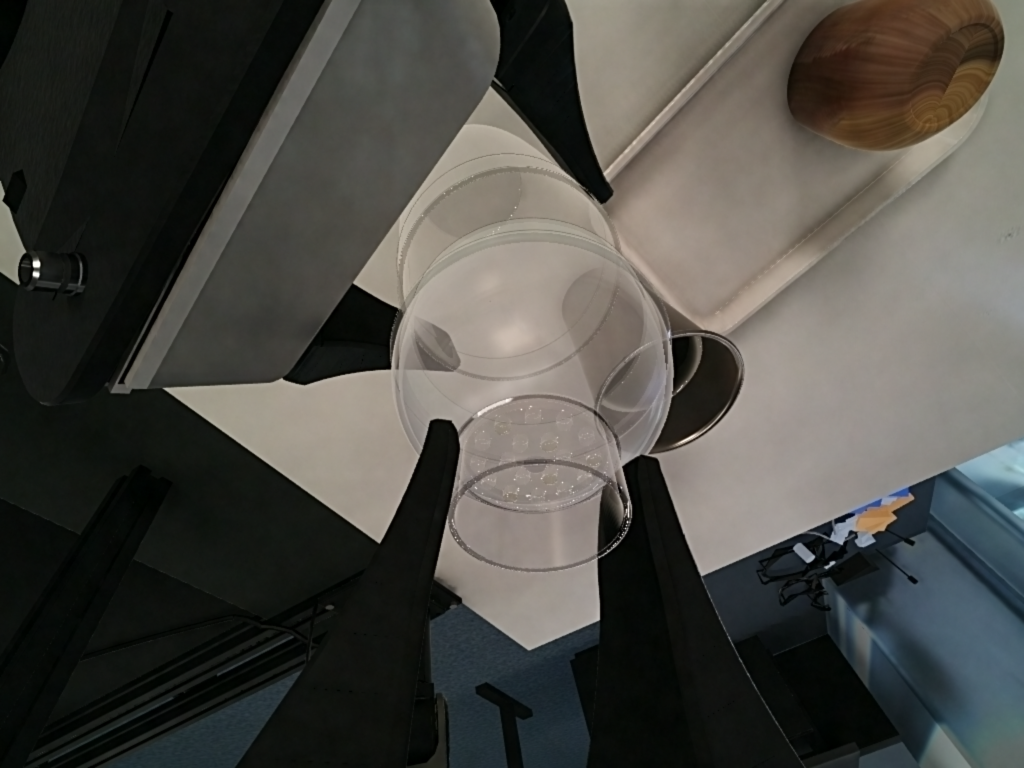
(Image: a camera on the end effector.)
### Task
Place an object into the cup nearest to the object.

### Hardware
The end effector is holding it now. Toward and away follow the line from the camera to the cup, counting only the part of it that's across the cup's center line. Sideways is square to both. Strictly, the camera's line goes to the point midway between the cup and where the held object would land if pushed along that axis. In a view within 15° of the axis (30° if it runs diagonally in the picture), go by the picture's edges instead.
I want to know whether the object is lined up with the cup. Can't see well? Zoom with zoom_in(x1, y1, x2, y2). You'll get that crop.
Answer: zoom_in(260, 60, 770, 570)
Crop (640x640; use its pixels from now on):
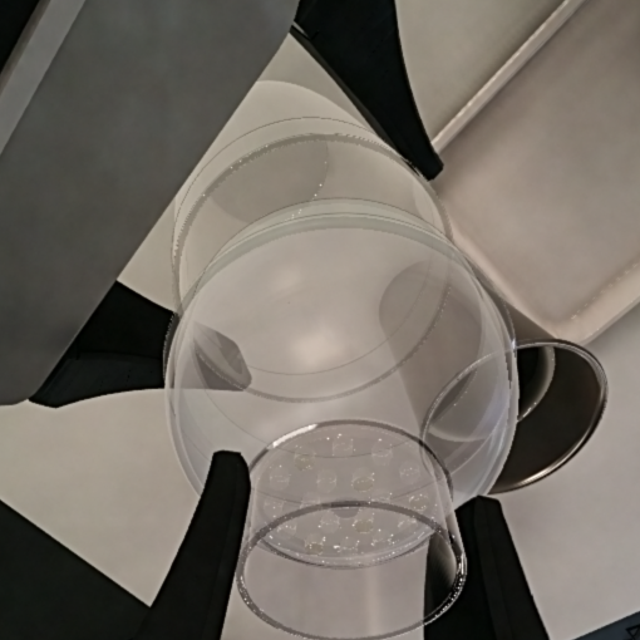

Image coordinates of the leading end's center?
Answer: [337, 347]

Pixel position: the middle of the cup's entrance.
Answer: [318, 287]

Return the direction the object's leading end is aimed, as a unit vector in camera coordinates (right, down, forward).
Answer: [0.00, -0.61, 0.79]

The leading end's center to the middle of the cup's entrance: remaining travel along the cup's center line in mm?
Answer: 25.3 mm

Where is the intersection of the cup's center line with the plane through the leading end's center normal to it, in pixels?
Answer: [335, 327]

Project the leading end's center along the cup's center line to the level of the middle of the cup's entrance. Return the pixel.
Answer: [319, 305]

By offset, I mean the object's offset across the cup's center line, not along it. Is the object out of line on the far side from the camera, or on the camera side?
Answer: On the far side from the camera, 6.0 mm.

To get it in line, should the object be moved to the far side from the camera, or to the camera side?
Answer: To the camera side, 6.0 mm.

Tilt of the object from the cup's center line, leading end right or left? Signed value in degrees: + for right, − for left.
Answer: 9.9

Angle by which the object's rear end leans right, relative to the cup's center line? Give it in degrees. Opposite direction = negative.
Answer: -9.9
